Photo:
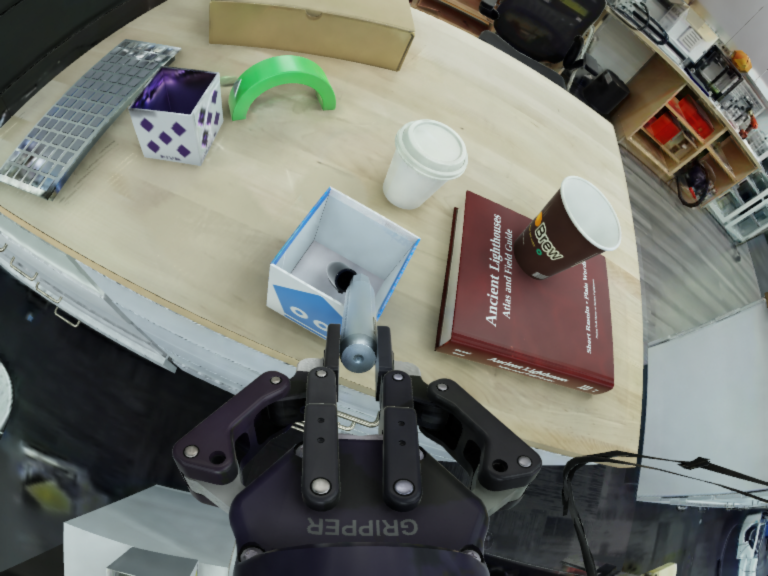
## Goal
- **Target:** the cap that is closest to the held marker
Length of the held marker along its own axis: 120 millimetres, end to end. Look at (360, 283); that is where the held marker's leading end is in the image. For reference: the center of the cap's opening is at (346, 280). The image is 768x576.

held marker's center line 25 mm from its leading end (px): (359, 294)
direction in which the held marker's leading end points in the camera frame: [-0.05, -0.34, 0.94]
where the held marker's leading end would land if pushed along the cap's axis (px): (347, 272)
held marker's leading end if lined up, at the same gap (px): (359, 292)
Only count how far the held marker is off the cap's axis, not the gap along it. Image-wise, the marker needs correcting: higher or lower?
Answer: Lower
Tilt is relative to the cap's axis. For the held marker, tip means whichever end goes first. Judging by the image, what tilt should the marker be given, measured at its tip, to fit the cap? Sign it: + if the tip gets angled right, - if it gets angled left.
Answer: -19°
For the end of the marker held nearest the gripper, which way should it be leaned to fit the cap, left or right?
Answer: right
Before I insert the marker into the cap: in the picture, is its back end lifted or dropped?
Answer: Dropped
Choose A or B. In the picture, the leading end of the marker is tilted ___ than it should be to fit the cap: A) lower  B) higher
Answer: B
